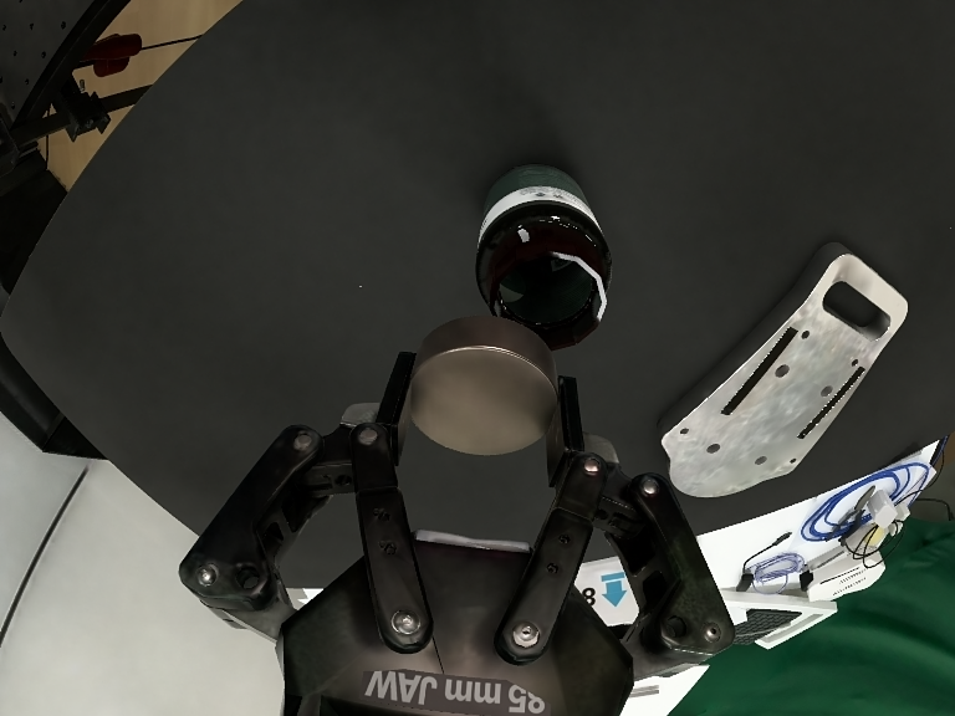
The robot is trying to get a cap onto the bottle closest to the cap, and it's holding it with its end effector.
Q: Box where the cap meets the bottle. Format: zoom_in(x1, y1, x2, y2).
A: zoom_in(250, 150, 660, 560)
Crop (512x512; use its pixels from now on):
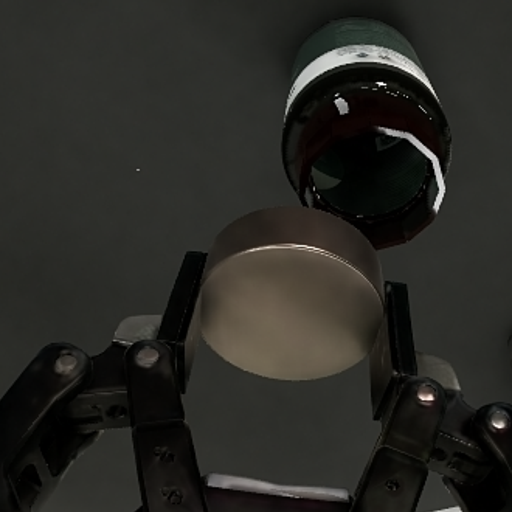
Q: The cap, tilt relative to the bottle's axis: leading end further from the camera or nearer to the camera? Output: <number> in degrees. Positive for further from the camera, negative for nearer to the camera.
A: -1
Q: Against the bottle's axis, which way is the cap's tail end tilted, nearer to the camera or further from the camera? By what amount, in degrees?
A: Further, 1°
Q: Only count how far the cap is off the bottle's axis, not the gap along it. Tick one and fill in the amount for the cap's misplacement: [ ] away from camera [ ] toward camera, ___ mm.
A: Away from camera, 14 mm
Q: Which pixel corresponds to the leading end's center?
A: [292, 279]
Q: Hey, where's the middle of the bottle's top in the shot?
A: [372, 192]
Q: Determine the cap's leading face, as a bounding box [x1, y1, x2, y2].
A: [204, 205, 381, 339]
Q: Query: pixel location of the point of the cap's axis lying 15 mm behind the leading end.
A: [289, 314]
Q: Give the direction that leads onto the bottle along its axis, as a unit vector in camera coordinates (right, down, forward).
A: [0.06, -0.63, 0.78]
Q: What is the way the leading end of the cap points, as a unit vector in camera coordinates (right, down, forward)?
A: [0.07, -0.64, 0.77]
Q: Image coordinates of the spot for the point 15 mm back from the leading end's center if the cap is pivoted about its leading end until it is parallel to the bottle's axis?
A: [289, 313]
